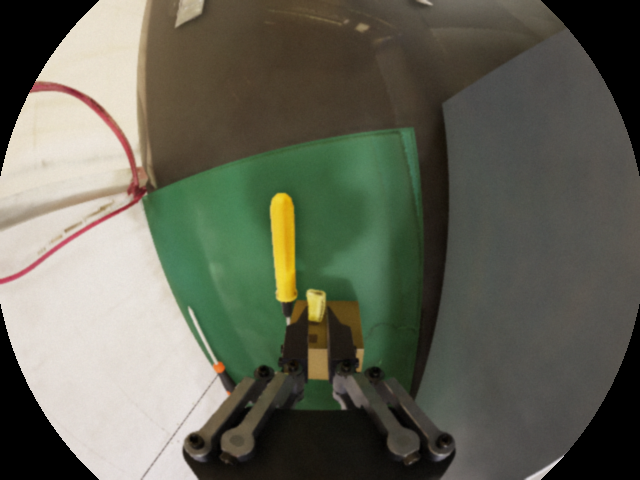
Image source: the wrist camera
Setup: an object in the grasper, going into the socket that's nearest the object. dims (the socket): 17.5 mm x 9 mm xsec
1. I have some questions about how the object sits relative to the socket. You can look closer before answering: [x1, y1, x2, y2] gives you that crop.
[260, 240, 360, 340]
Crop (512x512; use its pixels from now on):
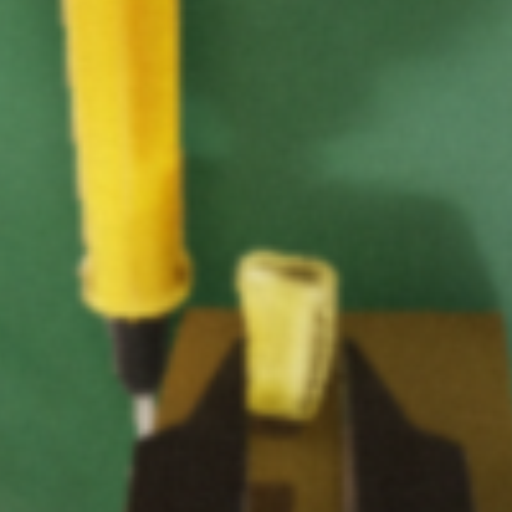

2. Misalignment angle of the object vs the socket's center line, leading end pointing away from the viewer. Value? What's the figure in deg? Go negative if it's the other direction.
+19.8

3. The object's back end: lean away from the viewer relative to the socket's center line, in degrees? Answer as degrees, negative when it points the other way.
-19.8

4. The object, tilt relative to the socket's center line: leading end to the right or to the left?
Left

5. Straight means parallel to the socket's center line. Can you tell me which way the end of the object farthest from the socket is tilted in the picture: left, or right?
Right

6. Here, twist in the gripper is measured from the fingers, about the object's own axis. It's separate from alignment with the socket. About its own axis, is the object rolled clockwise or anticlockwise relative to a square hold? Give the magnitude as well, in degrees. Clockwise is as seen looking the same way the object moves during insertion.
6.3° clockwise

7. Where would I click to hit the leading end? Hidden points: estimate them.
(278, 406)

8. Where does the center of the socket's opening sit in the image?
(246, 417)

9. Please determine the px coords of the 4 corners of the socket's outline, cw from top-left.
(194, 397), (306, 400), (301, 438), (185, 434)

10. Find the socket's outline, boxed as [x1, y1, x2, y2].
[185, 397, 306, 438]

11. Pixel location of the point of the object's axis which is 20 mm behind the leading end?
(287, 333)

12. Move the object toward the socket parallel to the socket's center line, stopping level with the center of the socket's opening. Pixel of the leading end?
(279, 419)

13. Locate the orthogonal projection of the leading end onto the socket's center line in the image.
(245, 405)

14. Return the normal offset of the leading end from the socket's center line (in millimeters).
5.0
